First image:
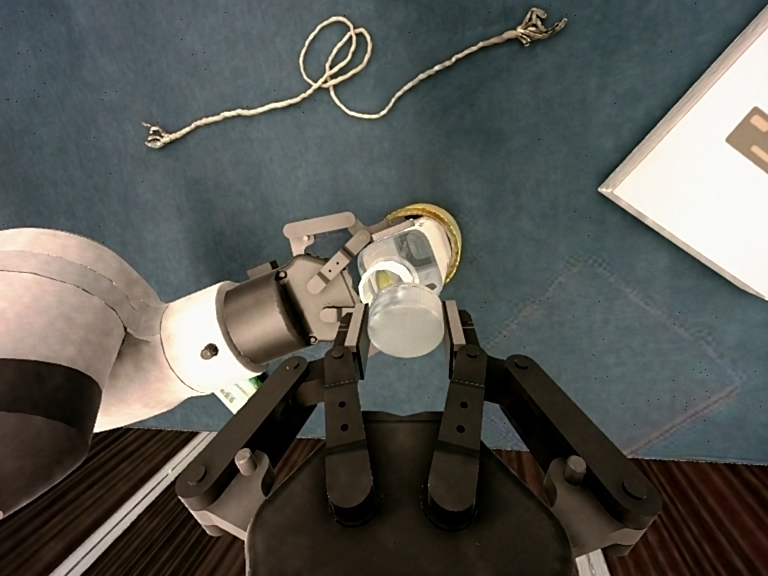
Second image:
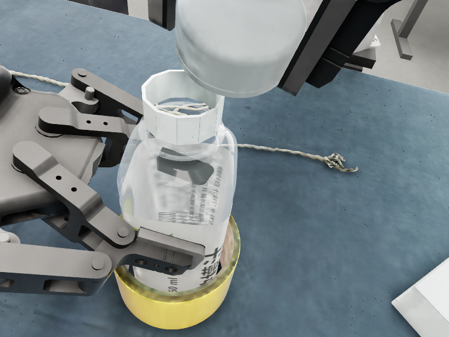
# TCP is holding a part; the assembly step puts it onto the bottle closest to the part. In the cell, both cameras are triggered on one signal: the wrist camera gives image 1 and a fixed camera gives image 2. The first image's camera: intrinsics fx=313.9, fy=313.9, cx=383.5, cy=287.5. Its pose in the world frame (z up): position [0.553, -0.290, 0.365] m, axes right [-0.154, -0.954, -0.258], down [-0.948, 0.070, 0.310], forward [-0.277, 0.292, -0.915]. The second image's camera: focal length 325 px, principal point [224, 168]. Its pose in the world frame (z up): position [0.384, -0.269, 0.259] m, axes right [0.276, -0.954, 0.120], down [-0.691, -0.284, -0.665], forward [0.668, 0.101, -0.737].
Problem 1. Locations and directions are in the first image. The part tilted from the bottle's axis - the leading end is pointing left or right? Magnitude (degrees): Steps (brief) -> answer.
Leading end at [405, 310]
10 mm back along its center line: [405, 322]
If it were straight, that would be at [402, 317]
The difference has a component of 3.3 px right
At about 1.83 px/mm, that's 3.3 / 1.83 = 1.8 mm
Its tail end leans asin(1.8 / 10) = 10° that way, so its leading end points left
Answer: Left, 10 degrees

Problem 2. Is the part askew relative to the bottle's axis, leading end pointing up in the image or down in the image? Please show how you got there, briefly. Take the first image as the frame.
Leading end at [405, 310]
10 mm back along its center line: [405, 322]
If it were straight, that would be at [402, 317]
The difference has a component of 5.5 px down in the image
At about 1.7 px/mm, that's 5.5 / 1.7 = 3.2 mm
Its tail end leans asin(3.2 / 10) = 19° that way, so its leading end points up in the image
Answer: Up

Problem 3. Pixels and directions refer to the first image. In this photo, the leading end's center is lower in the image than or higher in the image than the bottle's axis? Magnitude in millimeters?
Lower, 0.3 mm
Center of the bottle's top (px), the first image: [384, 292]
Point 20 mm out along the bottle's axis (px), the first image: [375, 302]
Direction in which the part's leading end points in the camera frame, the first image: [0.06, -0.61, 0.79]
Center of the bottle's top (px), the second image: [183, 91]
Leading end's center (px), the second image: [233, 47]
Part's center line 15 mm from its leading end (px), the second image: [241, 14]
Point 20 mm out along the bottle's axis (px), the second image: [184, 46]
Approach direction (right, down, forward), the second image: [-0.12, 0.67, 0.74]
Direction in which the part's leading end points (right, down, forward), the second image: [-0.14, 0.34, 0.93]
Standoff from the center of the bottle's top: 26.2 mm
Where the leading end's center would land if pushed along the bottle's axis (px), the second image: [224, 108]
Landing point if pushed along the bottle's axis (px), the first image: [413, 295]
